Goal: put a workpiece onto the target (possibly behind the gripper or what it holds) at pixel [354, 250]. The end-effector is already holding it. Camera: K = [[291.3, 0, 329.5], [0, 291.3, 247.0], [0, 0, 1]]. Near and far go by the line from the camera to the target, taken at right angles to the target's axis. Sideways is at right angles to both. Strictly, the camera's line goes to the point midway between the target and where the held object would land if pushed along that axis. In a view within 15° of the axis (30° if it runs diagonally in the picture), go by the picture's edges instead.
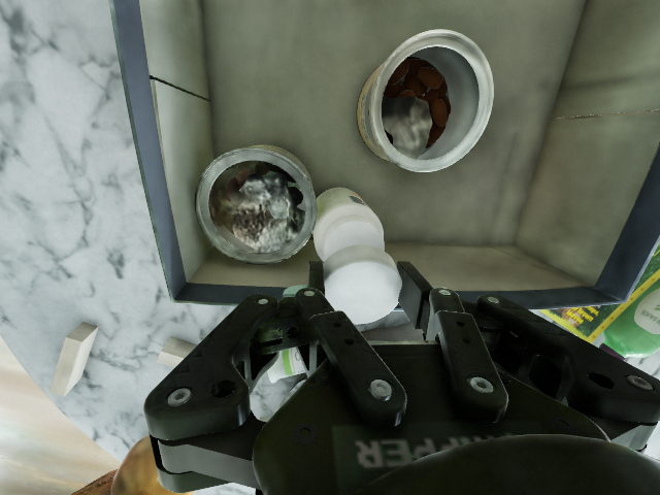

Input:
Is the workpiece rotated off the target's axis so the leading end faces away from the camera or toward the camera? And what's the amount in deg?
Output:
10 deg toward

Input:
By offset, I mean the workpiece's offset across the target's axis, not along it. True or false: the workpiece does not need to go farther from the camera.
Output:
True

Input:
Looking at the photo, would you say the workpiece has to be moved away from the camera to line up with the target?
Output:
No

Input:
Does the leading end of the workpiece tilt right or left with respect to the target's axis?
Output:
Right
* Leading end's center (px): (357, 277)
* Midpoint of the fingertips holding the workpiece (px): (357, 274)
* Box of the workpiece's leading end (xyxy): [317, 244, 396, 306]
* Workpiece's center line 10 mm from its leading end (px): (359, 288)
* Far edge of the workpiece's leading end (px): (369, 303)
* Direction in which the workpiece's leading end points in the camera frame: [-0.06, -0.54, 0.84]
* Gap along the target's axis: 0.025 m
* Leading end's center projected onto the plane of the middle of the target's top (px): (350, 260)
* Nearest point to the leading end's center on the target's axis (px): (361, 265)
